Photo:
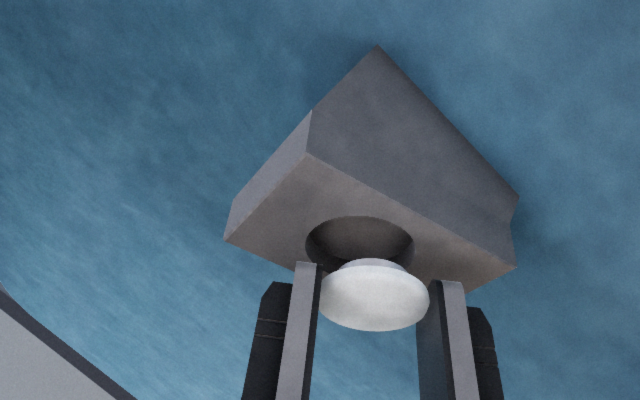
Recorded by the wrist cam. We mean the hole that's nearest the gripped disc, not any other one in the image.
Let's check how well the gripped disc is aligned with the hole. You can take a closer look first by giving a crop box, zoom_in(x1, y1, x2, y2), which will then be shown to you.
zoom_in(260, 130, 520, 390)
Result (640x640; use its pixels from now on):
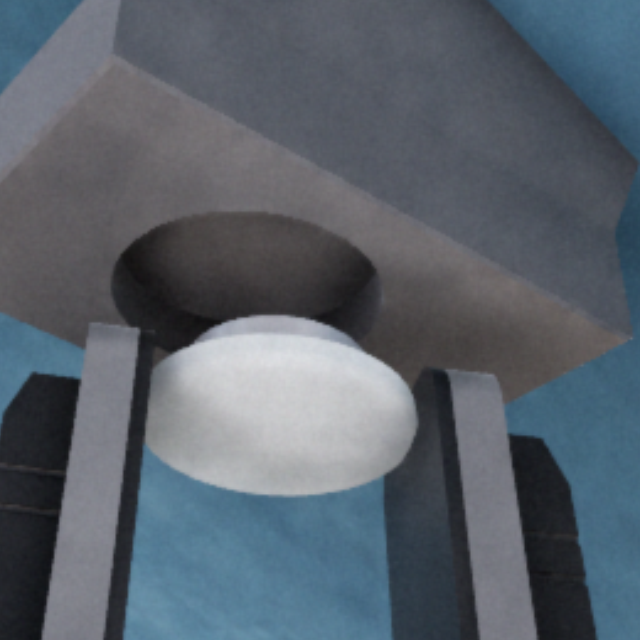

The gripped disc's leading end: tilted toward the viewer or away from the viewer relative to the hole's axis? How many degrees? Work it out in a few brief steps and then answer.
If it were straight, the gripped disc would be seen about 57° from end-on
It's seen about 59° from end-on
Its rear end leans 59 - 57 = 2° away from the viewer, so its leading end points toward the viewer
Answer: 2° toward

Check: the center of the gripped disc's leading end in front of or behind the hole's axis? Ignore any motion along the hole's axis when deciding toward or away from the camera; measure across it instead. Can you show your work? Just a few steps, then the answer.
Leading end at (277, 364), hole at (245, 296)
Gap along the axis ≈ 9.7 mm
Pushed straight in, it lands at (279, 291)
Its miss has a component of 7.2 px toward the viewer
Scale that way ≈ 5.17 px/mm
Offset = 7.2 / 5.17 = 1.4 mm
Answer: in front

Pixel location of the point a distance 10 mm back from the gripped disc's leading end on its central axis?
(274, 448)

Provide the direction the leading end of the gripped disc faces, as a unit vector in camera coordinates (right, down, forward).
[0.09, -0.77, 0.63]

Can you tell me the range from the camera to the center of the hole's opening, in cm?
14.7 cm
